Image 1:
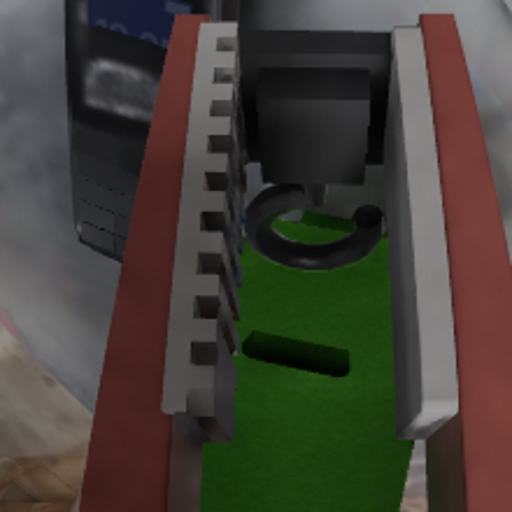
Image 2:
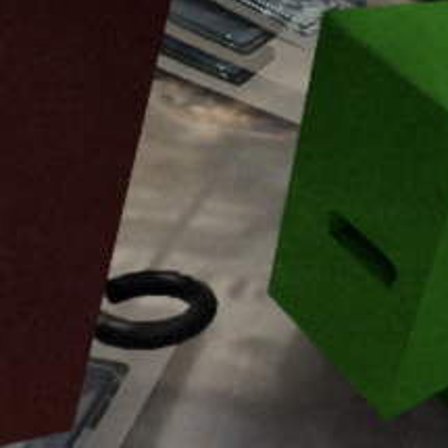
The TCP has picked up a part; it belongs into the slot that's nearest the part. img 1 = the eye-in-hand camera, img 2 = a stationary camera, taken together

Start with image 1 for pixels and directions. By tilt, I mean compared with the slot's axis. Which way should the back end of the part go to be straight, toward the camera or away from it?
Away from the camera, by 2°.
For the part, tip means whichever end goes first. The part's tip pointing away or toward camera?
away
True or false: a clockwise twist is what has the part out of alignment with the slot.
False
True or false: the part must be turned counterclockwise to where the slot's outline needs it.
False
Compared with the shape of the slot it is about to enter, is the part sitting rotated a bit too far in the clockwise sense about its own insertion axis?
No
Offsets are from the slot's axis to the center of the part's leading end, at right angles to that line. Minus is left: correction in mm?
-3.2 mm
